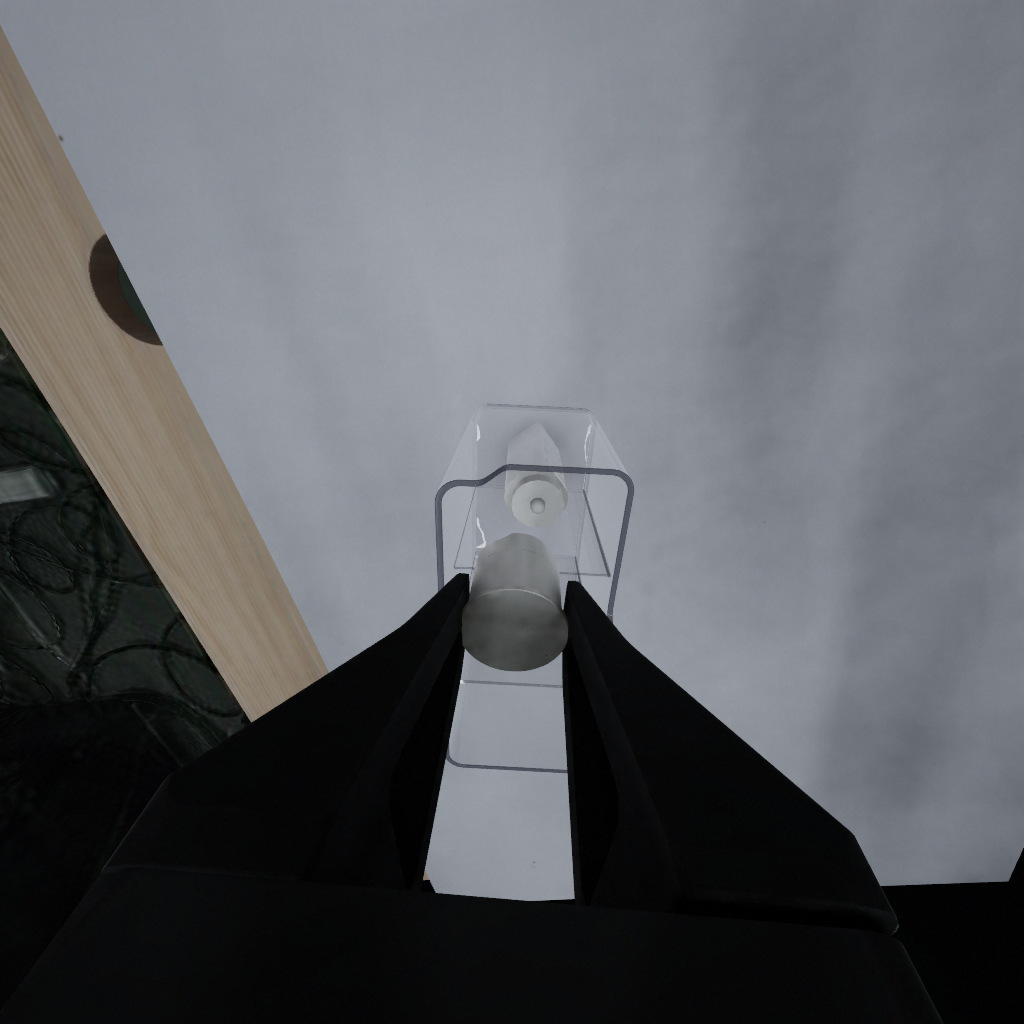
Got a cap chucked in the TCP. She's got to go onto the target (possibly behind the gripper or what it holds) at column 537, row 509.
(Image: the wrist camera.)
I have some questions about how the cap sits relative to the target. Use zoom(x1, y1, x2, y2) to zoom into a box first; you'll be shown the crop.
zoom(420, 430, 630, 640)
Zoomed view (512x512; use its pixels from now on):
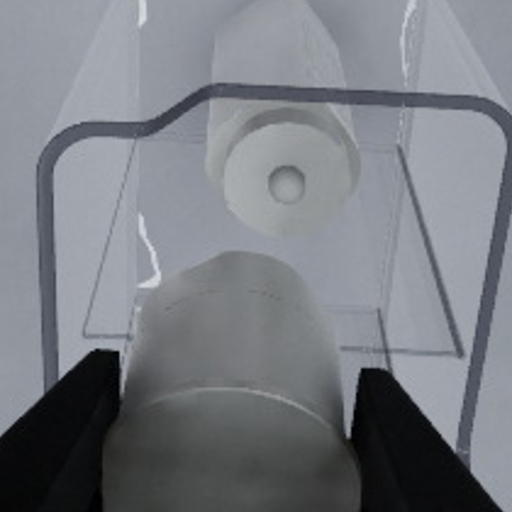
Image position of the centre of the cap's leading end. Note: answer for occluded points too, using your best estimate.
[237, 336]
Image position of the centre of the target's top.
[287, 193]
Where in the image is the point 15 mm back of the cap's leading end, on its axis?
[231, 420]
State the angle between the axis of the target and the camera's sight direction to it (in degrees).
26.0
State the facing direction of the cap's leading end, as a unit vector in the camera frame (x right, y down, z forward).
[0.05, -0.49, 0.87]
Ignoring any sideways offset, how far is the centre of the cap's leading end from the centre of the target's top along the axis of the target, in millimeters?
34.2 mm
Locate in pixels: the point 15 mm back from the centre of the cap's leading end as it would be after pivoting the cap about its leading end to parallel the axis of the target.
[234, 414]
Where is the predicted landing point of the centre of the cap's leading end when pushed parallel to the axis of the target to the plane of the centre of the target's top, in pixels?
[242, 208]
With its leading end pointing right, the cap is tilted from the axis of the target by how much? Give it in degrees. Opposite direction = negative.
1.2
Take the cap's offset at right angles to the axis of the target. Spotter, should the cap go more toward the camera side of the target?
Yes
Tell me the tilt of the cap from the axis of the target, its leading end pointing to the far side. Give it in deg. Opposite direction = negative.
-2.9
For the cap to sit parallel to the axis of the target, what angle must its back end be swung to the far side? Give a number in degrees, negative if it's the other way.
-2.9
